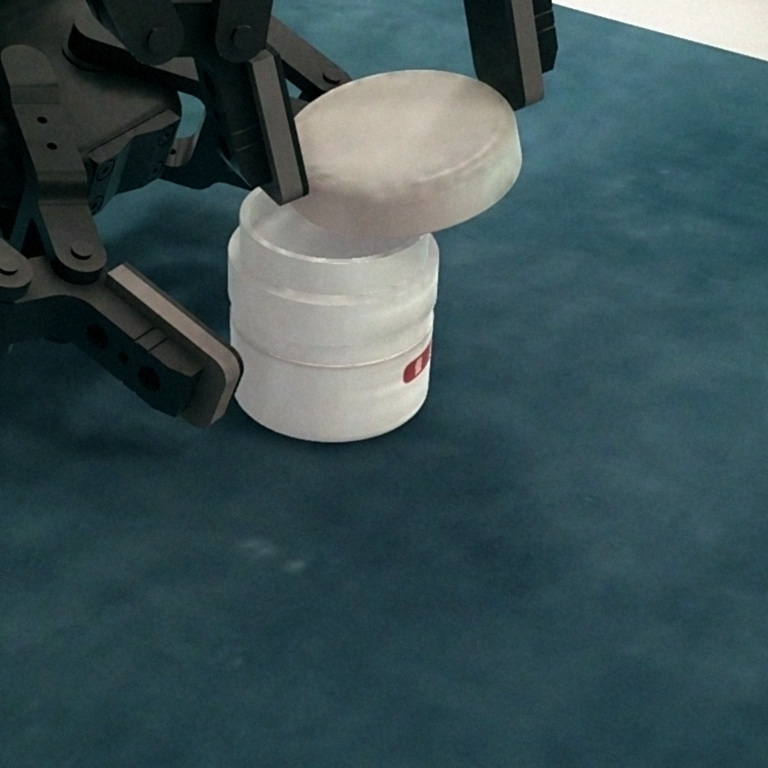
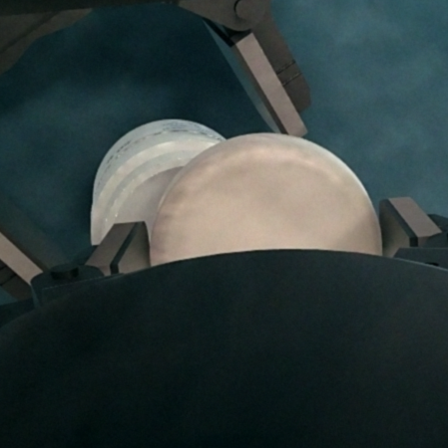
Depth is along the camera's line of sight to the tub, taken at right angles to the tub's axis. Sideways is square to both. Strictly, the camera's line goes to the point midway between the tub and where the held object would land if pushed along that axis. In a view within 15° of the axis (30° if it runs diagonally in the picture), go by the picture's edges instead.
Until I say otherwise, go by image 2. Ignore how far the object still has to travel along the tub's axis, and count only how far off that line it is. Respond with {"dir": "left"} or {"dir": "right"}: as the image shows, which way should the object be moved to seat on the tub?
{"dir": "left"}

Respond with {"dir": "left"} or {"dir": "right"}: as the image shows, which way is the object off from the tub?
{"dir": "right"}

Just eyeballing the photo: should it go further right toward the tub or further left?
It should go further left.

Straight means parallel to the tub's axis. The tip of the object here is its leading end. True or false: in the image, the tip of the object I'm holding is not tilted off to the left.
True

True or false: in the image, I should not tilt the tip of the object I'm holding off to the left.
False

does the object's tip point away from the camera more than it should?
yes

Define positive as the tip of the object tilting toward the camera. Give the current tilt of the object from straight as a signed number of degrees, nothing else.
-5

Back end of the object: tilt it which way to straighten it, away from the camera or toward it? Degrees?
Away from the camera, 5°
